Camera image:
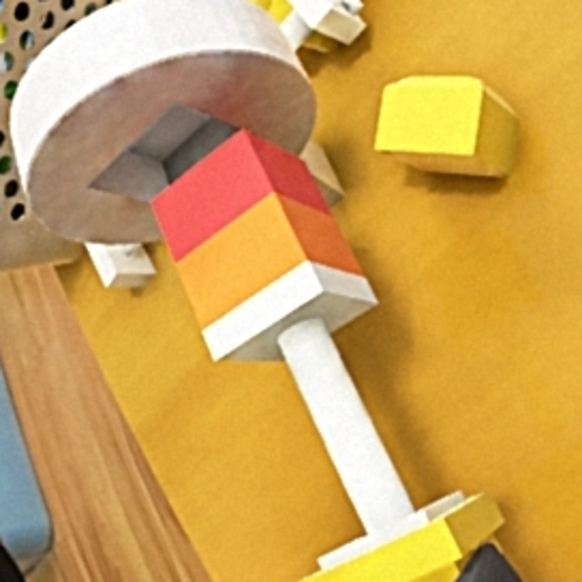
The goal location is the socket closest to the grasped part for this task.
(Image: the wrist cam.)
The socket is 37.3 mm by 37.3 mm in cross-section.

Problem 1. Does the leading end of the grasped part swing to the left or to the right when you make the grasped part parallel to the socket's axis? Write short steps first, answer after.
Leading end at [230, 180]
50 mm back along its center line: [306, 344]
If it were straight, that would be at [300, 345]
The difference has a component of 5.9 px to the right
At about 4.11 px/mm, that's 5.9 / 4.11 = 1.4 mm
Its tail end leans asin(1.4 / 50) = 2° that way, so its leading end points to the left
=> Right
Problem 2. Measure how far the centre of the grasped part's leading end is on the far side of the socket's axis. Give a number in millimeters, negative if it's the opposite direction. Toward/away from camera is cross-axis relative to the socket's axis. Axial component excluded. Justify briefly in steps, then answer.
Leading end at [230, 180], socket at [176, 161]
Gap along the axis ≈ 14.8 mm
Pushed straight in, it lands at [213, 138]
Its miss has a component of 7.1 px nearer to the camera
Scale that way ≈ 1.98 px/mm
Offset = 7.1 / 1.98 = 3.6 mm
=> -3.6
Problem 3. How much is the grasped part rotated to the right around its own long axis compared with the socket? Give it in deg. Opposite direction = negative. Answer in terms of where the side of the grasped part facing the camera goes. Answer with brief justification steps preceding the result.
Across its leading end, its midline runs from [187, 213] to [276, 146]
Matched to the socket, that would run from [191, 214] to [273, 144]
So it's rolled about 5° to the right
=> 5
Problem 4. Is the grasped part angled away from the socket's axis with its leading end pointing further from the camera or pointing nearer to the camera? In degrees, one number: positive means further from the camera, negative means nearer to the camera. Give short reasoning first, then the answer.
If it were straight, the grasped part would be seen about 59° from end-on
It's seen about 61° from end-on
Its tail end leans 61 - 59 = 2° further from the camera, so its leading end points nearer to the camera
=> -2
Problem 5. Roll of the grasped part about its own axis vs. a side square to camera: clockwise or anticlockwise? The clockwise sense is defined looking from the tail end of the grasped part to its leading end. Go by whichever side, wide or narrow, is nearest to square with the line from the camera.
Anticlockwise
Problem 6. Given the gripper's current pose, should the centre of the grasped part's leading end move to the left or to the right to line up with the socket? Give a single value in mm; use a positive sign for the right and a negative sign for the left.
-11.8
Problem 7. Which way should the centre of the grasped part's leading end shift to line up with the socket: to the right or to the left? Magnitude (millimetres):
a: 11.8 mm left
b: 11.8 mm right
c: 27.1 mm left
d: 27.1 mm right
a
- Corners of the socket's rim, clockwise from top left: [86, 187], [174, 101], [263, 137], [178, 209]
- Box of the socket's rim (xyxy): [86, 101, 263, 209]
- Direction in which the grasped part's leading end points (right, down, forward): [-0.43, -0.87, 0.26]
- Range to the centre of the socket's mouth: 21.1 cm
